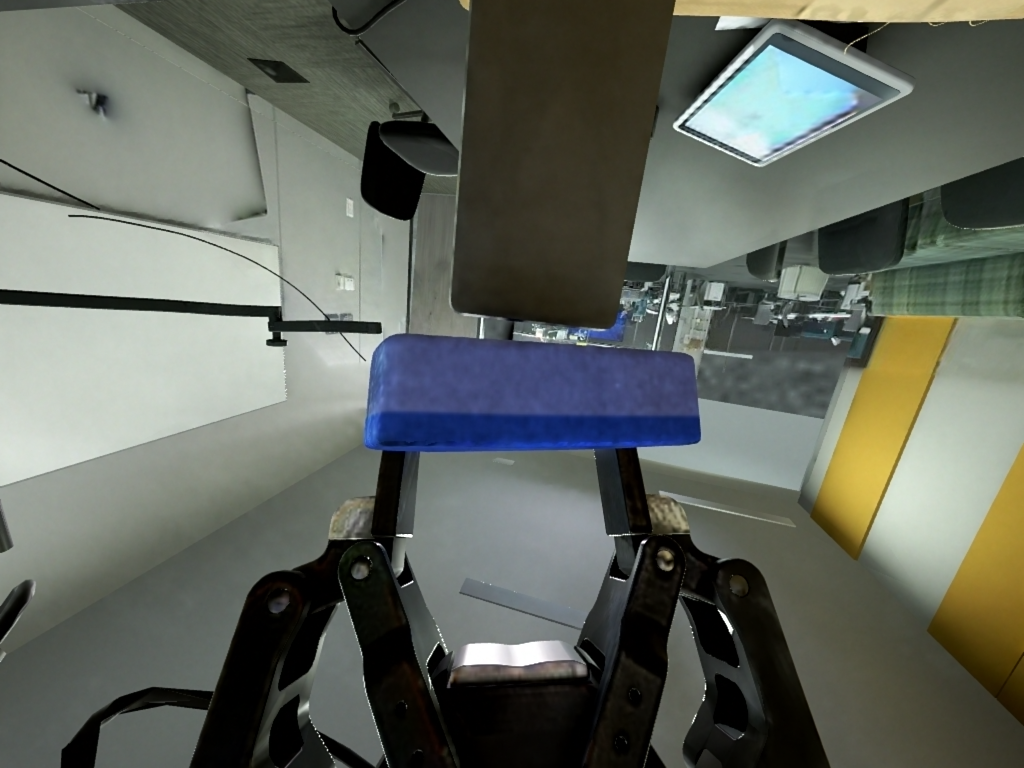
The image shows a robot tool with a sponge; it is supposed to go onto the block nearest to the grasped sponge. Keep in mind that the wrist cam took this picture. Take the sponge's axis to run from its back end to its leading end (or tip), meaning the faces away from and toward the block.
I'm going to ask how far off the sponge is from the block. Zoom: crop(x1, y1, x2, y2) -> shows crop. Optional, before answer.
crop(320, 200, 790, 670)
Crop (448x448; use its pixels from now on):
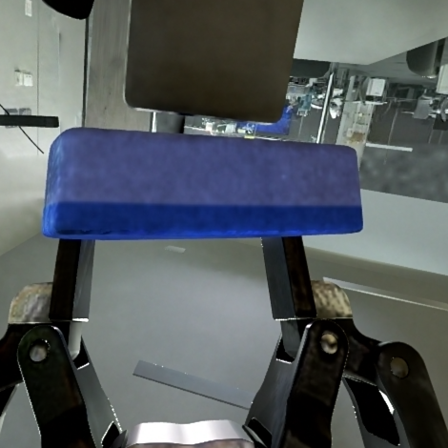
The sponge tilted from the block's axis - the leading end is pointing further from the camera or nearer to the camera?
further
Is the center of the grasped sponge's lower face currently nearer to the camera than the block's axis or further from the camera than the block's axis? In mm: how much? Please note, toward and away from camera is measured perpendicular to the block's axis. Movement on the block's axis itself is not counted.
Unclear from this view: somewhere between 9 mm nearer and 14 mm further. I'd look again from closer, or from another side.
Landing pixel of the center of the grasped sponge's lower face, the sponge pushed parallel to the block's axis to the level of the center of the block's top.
(191, 114)
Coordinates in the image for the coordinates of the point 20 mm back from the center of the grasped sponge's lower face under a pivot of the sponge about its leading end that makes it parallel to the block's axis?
(177, 232)
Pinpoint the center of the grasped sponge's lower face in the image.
(183, 182)
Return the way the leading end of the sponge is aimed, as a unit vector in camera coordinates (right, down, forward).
[0.00, -0.98, 0.21]
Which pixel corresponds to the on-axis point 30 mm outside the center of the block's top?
(187, 196)
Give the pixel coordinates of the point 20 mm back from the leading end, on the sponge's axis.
(183, 237)
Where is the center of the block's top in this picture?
(197, 115)
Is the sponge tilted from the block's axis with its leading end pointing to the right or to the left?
left
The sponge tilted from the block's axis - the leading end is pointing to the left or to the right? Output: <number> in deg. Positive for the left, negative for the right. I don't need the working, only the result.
7
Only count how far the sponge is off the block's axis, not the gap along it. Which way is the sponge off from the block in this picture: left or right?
left
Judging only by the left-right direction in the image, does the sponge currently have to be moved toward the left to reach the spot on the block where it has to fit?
No
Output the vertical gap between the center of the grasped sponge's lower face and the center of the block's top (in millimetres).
25 mm
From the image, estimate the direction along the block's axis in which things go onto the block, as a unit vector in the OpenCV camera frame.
[0.11, -0.96, -0.24]
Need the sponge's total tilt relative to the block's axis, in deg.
27°
